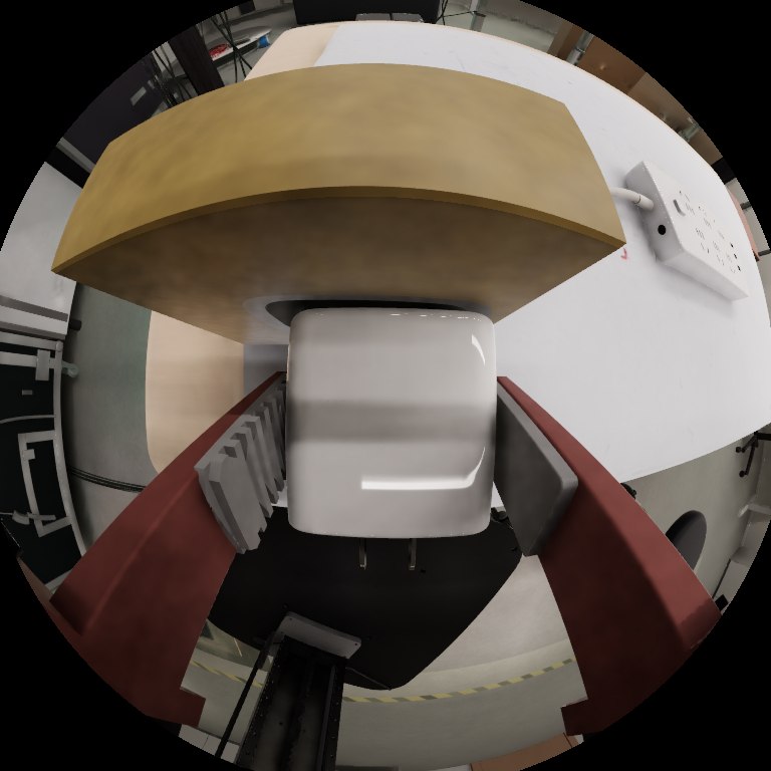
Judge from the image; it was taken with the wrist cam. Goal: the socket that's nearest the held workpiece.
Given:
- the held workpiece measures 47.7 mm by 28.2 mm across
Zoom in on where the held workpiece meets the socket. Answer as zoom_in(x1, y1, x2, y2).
zoom_in(180, 240, 610, 670)
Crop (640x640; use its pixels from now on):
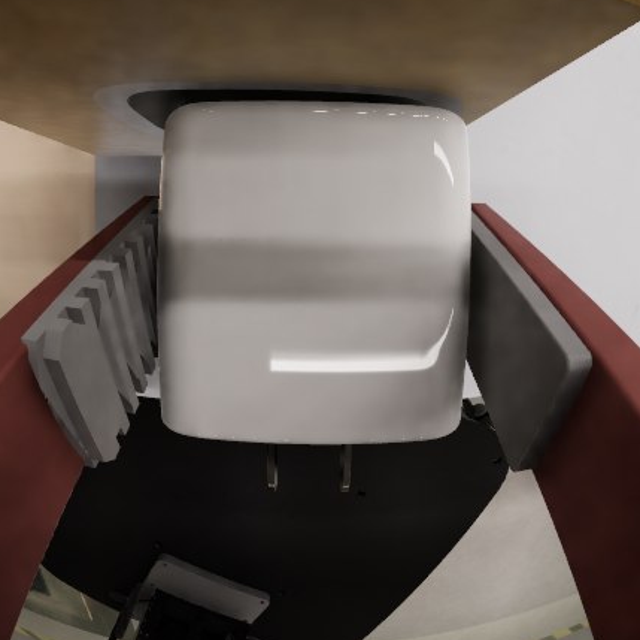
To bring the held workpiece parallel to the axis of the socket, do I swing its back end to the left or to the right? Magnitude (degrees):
left, 1°
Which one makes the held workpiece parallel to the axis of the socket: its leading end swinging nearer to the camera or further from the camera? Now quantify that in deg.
nearer, 3°
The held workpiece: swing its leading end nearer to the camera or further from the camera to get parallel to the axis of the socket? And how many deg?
nearer, 3°
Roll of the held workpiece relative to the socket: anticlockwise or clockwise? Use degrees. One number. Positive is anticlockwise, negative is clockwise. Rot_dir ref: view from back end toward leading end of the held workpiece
2
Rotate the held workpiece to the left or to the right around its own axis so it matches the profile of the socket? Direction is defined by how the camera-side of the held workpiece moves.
right
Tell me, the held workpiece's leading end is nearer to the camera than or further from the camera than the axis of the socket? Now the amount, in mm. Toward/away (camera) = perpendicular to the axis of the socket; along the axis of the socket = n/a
nearer, 5.6 mm
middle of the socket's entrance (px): (277, 117)
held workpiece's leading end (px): (316, 124)
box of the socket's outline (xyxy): [127, 89, 426, 139]
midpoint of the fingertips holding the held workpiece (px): (314, 251)
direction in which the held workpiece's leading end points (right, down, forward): [0.02, -1.00, 0.07]
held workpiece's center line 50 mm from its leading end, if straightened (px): (306, 412)
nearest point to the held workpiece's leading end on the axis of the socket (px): (277, 130)
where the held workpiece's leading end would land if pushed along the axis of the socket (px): (316, 110)
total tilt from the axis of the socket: 3°
